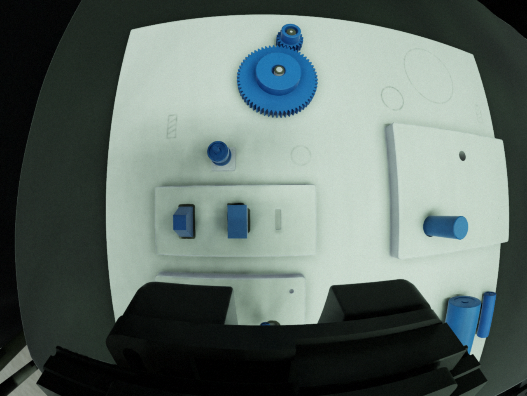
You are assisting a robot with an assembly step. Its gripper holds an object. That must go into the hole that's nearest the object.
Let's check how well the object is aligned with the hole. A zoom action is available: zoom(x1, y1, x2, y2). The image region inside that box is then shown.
zoom(220, 270, 320, 370)
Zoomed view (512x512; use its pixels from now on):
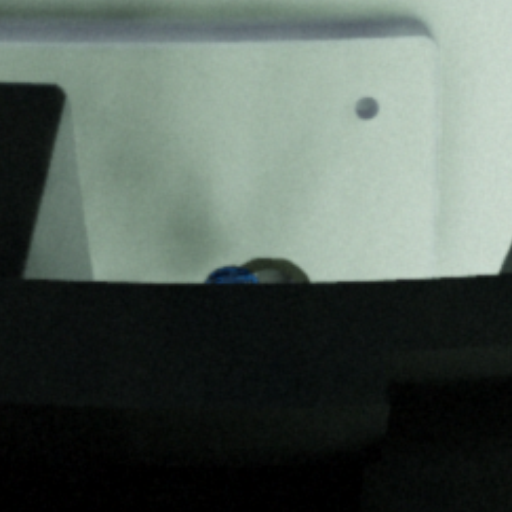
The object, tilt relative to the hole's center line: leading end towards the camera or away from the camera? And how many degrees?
12° away
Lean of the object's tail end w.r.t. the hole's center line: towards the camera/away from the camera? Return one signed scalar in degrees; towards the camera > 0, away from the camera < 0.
12
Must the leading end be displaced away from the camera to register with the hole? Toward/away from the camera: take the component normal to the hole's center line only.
yes
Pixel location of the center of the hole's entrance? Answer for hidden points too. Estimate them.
(268, 296)
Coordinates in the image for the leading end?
(231, 293)
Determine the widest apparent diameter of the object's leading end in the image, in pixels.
62
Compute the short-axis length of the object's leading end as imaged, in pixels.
56
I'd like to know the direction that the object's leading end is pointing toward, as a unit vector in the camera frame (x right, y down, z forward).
[-0.01, 0.26, 0.97]
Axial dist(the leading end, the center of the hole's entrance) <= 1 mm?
no
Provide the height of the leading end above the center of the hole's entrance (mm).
8.8
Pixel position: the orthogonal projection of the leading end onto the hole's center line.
(271, 323)
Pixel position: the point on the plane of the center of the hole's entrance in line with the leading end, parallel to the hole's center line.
(230, 266)
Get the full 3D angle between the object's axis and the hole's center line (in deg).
12
